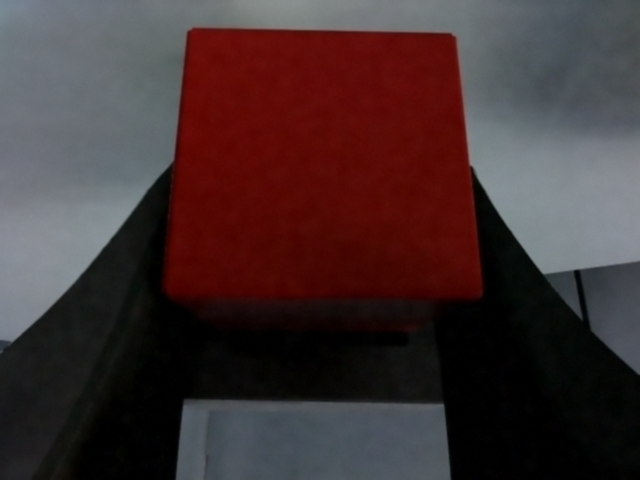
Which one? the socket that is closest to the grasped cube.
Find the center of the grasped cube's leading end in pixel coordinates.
(315, 236)
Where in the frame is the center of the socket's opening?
(312, 251)
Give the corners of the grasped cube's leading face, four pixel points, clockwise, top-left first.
(227, 151), (404, 153), (414, 332), (215, 331)
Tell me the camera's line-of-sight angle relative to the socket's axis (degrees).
21.3
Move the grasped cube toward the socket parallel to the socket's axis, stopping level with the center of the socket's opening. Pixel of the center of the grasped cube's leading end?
(314, 248)
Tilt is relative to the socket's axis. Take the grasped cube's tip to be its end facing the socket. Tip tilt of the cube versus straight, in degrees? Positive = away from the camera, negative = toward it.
+5.1°
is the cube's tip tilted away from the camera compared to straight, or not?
yes
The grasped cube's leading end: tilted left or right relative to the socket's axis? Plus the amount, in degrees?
0.5 degrees right
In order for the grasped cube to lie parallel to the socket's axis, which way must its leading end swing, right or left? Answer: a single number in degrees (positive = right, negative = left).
-0.5
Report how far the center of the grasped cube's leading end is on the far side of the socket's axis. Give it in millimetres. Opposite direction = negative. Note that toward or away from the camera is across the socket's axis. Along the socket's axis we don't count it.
0.8
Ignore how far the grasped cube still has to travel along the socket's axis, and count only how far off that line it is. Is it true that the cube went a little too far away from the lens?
Yes
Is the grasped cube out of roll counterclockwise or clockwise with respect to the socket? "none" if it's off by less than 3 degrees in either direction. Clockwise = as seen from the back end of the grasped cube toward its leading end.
none
